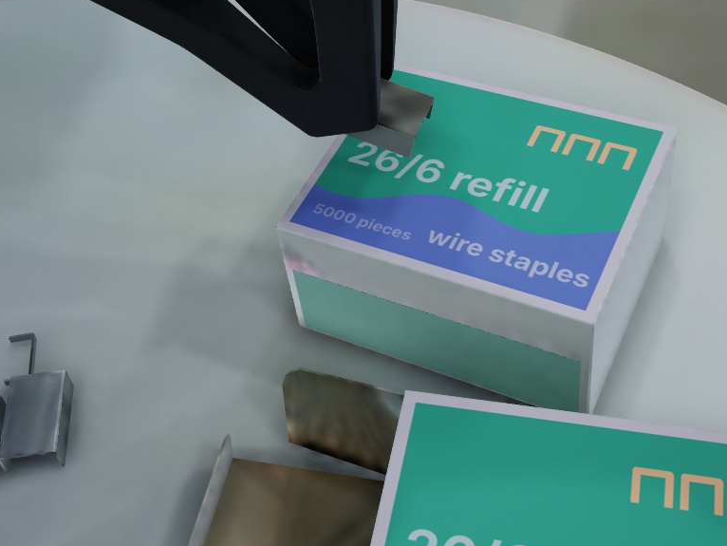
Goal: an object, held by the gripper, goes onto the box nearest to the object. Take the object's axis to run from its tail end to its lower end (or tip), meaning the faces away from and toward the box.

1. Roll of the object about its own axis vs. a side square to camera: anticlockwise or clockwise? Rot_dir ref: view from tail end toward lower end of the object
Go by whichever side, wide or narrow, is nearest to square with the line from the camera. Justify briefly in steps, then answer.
Across its lower end, its midline runs from (279, 85) to (420, 137)
Square to the camera, that would run from (274, 98) to (424, 124)
So it's rolled about 15° clockwise
Final answer: Clockwise
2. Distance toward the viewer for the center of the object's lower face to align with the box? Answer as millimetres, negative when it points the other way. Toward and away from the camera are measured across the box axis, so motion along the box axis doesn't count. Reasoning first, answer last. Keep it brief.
Lower end at (349, 111), box at (477, 176)
Gap along the axis ≈ 15.6 mm
Pushed straight on, it lands at (357, 166)
Its miss has a component of 22.5 px away from the viewer
Scale that way ≈ 3.5 px/mm
Offset = 22.5 / 3.5 = 6.4 mm
Final answer: 6.4
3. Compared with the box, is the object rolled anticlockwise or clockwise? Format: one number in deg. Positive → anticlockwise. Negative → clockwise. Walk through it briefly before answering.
Across its lower end, its midline runs from (279, 85) to (420, 137)
Matched to the box, that would run from (282, 81) to (417, 141)
So it's rolled about 5° anticlockwise
Final answer: 5
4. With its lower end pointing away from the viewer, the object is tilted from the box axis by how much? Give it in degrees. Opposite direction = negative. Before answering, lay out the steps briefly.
Lower end at (349, 111)
10 mm back along its center line: (355, 74)
If it were straight, that would be at (343, 72)
The difference has a component of 1.9 px toward the viewer
At about 3.42 px/mm, that's 1.9 / 3.42 = 0.6 mm
Its tail end leans asin(0.6 / 10) = 3° that way, so its lower end points away from the viewer
Final answer: 3
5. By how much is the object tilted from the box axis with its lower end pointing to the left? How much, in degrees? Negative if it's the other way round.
14
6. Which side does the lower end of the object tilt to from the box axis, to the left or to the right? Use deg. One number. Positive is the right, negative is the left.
-14
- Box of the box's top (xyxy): [272, 60, 679, 325]
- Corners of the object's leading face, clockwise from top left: (292, 66), (430, 117), (409, 158), (267, 105)
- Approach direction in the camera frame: [0.13, 0.68, 0.72]
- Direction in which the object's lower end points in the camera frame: [-0.11, 0.65, 0.76]
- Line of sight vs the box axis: 44°
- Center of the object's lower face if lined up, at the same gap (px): (474, 119)
